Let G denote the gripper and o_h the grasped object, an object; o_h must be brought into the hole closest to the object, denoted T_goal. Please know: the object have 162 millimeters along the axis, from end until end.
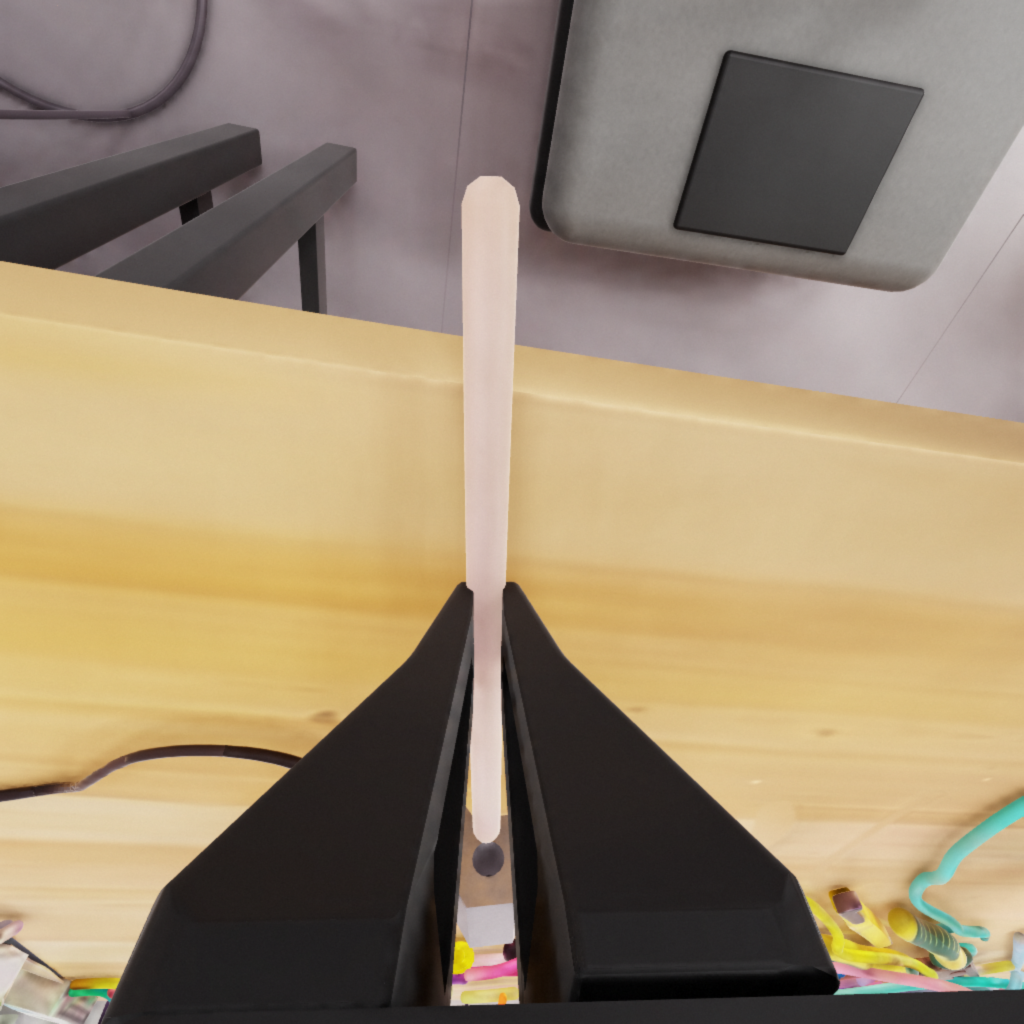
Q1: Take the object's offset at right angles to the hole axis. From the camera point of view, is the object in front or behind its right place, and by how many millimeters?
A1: Behind, 2.4 mm
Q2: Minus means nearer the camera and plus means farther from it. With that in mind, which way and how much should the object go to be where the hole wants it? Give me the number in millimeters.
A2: -2.4 mm
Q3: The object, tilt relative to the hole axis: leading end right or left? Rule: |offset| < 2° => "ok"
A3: ok
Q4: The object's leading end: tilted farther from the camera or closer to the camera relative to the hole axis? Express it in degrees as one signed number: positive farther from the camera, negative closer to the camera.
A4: -7
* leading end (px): [486, 834]
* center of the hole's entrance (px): [488, 858]
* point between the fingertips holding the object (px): [487, 604]
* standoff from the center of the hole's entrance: 11.5 mm
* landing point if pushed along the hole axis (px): [486, 849]
